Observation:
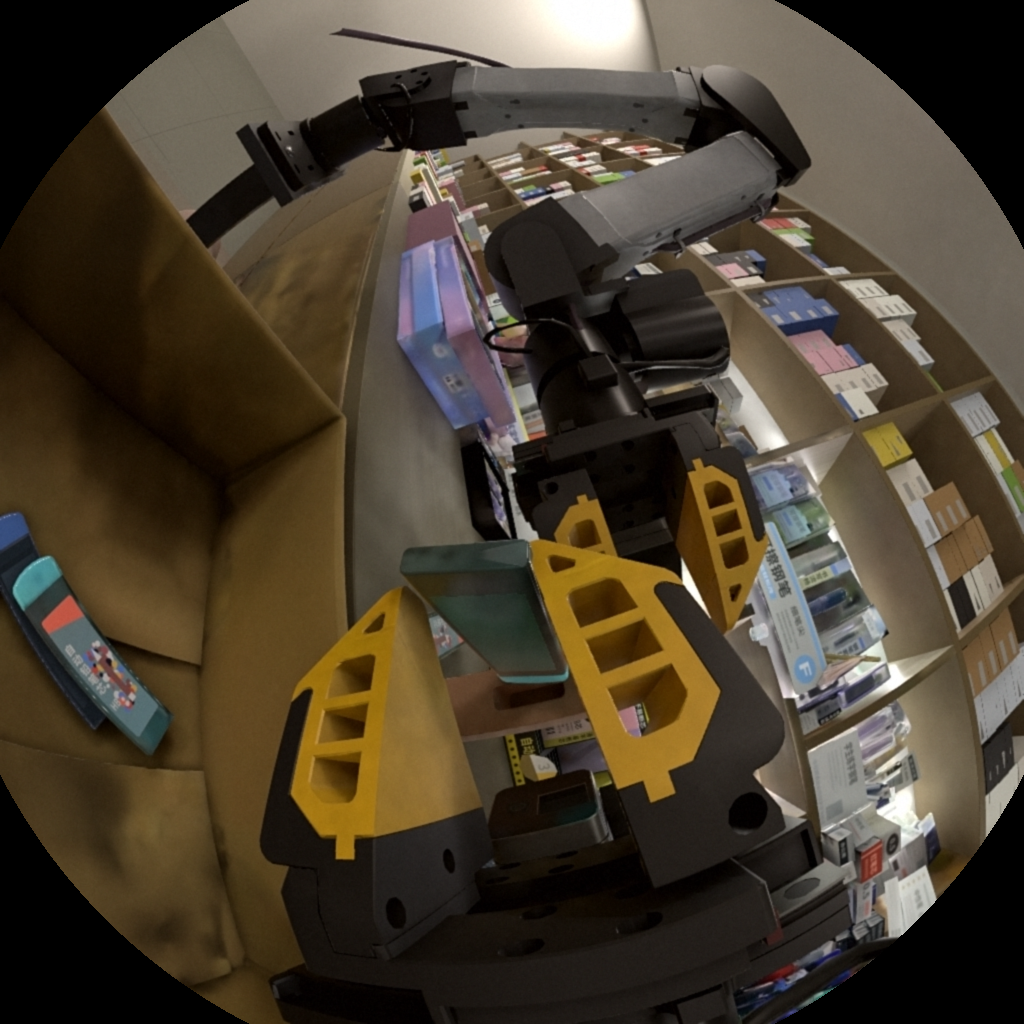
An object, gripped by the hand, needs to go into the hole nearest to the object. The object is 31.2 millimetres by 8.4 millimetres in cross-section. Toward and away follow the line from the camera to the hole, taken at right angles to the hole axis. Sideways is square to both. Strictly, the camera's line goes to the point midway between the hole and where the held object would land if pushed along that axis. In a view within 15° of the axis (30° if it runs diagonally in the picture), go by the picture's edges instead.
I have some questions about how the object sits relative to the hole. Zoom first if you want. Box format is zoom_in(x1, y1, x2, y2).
zoom_in(410, 550, 660, 800)
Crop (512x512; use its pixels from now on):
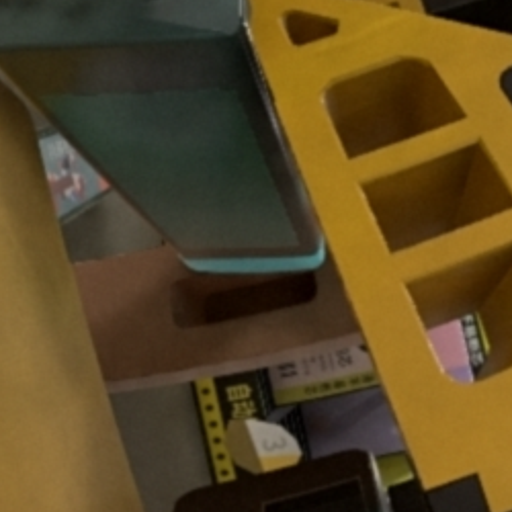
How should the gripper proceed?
Swing the object's rear end 6.0° down in the image and 2.9° farther from the camera, pivoting on its leading end. Roll it 11.1° counterclockwise, as seen from its rear end. Move the object 9.2 mm down in the image. Then guide it straight in.
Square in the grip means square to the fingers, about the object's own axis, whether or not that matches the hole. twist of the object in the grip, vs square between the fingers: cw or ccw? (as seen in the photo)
cw
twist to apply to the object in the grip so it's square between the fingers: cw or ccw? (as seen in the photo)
ccw
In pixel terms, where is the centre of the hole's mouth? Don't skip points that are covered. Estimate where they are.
[241, 291]
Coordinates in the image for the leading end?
[258, 256]
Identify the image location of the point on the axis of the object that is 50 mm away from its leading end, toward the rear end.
[216, 192]
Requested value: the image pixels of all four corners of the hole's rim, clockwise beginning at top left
[166, 282], [309, 249], [320, 299], [174, 331]
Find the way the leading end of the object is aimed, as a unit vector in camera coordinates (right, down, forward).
[0.20, 0.59, 0.78]
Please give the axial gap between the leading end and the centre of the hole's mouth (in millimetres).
1.7 mm
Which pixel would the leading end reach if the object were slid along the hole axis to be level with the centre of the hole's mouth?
[260, 257]
